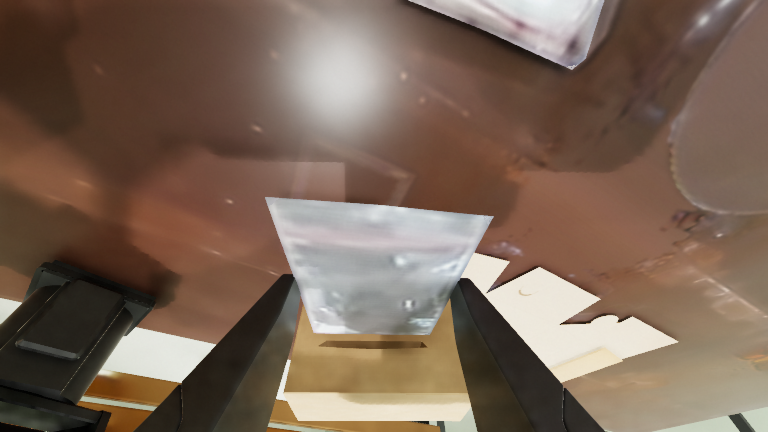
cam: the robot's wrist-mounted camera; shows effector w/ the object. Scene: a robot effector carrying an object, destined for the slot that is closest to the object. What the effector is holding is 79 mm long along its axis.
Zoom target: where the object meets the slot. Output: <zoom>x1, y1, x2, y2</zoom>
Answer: <zoom>240, 110, 530, 400</zoom>
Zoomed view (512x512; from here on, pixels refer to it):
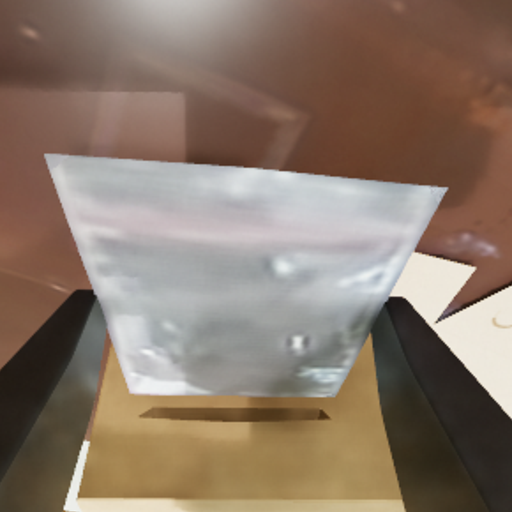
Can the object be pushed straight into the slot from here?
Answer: No. Swing the object's back end 7° to the far side, pivoting on its leading end. Shift the object 2.8 mm to the far side. Then guide it straight in.
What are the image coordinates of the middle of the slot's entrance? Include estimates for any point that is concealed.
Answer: (235, 414)
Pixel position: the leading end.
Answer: (233, 394)
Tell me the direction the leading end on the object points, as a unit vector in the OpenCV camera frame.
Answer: [-0.04, 0.66, 0.75]
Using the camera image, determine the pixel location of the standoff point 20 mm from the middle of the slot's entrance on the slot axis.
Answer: (236, 375)
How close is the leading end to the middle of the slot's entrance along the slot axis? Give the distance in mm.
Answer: 16.7 mm
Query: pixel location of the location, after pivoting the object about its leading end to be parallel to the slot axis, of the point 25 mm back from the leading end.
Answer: (234, 334)
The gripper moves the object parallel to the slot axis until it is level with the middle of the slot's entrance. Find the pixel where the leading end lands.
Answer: (232, 425)
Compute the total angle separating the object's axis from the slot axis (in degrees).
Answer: 7
